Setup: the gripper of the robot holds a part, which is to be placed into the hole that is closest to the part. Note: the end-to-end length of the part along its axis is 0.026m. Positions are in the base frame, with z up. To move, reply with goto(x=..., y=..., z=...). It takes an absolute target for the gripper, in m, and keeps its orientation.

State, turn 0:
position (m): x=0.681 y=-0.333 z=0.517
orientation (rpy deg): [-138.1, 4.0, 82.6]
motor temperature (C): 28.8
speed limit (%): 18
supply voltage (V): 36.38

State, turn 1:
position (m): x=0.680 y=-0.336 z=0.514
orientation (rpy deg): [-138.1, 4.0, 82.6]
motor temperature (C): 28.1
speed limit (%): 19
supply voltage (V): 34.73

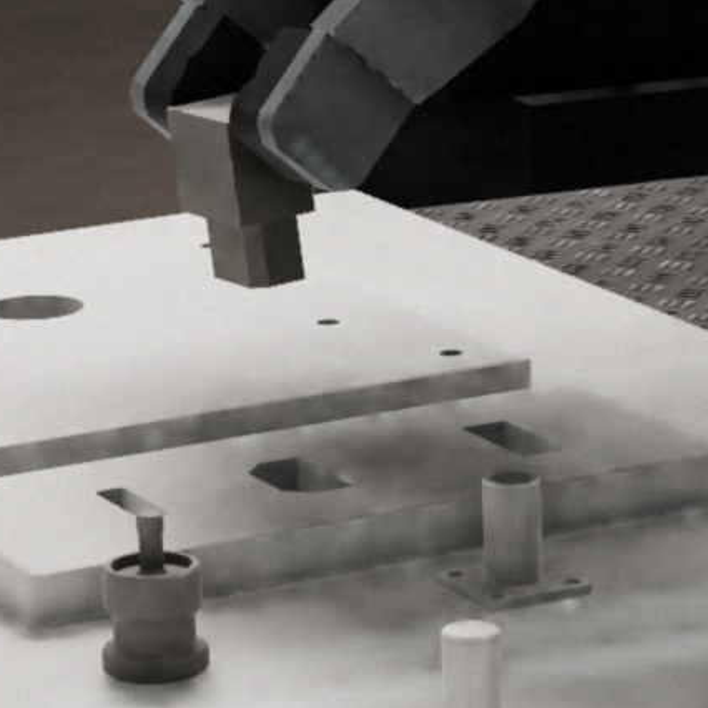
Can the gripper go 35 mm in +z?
goto(x=0.680, y=-0.336, z=0.549)
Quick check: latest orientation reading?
[-138.1, 4.0, 82.6]
